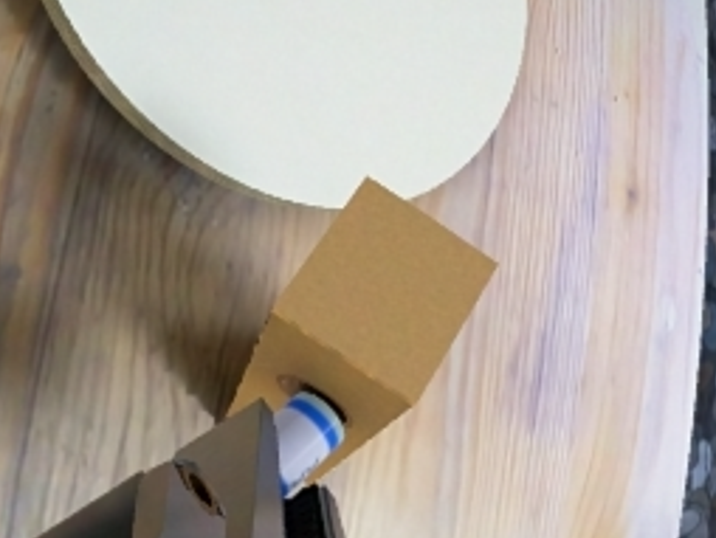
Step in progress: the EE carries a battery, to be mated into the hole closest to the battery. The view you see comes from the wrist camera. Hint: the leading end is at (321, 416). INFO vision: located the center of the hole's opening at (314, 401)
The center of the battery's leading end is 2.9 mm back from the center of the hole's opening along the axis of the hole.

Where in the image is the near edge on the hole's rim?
(320, 391)
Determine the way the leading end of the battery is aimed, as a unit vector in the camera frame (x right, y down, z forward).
[0.67, -0.62, 0.41]
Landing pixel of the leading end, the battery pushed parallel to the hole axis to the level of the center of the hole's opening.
(328, 405)
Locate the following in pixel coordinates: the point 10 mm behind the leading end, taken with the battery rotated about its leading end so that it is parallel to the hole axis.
(296, 454)
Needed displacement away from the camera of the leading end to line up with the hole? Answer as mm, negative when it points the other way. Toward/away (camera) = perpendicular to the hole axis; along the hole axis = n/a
3
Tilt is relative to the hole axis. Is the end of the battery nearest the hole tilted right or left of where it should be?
right
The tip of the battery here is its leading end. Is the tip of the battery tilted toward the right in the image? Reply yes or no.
yes
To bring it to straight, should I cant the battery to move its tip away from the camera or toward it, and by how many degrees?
Tip toward the camera, 7°
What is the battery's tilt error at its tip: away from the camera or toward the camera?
The tip is off by 7° away from the camera.
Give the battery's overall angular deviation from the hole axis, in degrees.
14°
